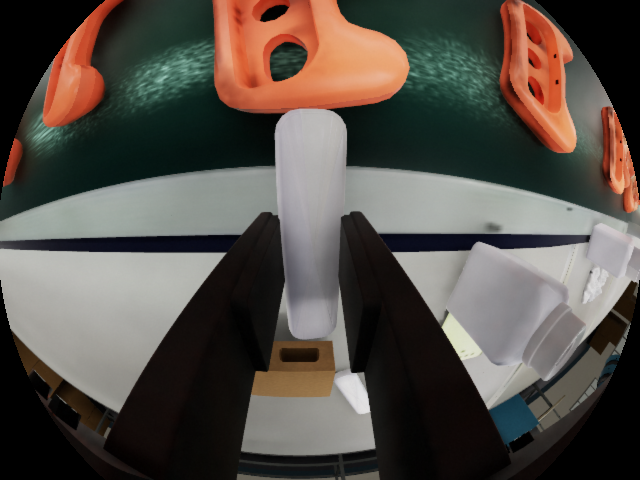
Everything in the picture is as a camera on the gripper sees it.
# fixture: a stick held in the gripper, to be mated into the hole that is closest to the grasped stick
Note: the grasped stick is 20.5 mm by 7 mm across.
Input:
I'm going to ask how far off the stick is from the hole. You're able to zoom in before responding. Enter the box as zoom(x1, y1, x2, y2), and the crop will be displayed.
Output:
zoom(210, 160, 450, 400)
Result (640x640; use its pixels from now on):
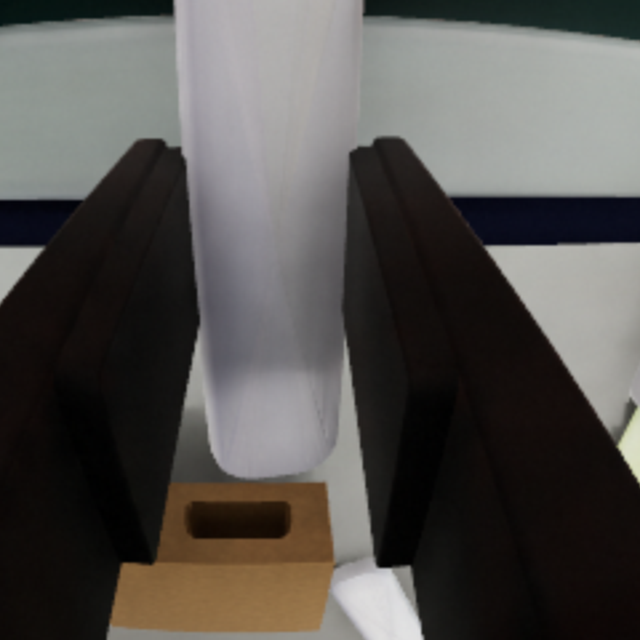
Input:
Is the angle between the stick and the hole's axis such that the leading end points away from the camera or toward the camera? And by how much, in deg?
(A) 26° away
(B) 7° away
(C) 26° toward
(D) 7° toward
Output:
D
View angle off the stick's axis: 39°
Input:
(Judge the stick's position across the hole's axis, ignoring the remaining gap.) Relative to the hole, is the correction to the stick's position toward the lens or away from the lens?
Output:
Away from the lens
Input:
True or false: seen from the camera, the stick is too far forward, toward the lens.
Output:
True
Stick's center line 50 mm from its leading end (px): [270, 191]
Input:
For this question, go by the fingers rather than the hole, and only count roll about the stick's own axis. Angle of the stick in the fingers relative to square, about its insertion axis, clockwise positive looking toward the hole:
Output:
-10°
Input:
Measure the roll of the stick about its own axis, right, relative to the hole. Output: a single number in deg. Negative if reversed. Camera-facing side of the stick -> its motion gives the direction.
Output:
7
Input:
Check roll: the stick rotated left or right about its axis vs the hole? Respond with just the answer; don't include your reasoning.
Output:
Right
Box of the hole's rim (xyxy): [184, 501, 291, 538]
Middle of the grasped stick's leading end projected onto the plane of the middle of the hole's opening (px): [274, 538]
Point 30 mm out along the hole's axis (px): [229, 442]
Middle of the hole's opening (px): [237, 520]
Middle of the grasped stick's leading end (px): [274, 466]
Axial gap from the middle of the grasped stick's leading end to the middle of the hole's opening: 29 mm
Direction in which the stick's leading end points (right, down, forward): [-0.01, 0.90, 0.44]
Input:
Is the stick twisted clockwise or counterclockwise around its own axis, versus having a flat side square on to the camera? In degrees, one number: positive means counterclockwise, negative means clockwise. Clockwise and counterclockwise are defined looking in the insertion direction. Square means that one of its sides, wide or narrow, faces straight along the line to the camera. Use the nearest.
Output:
8
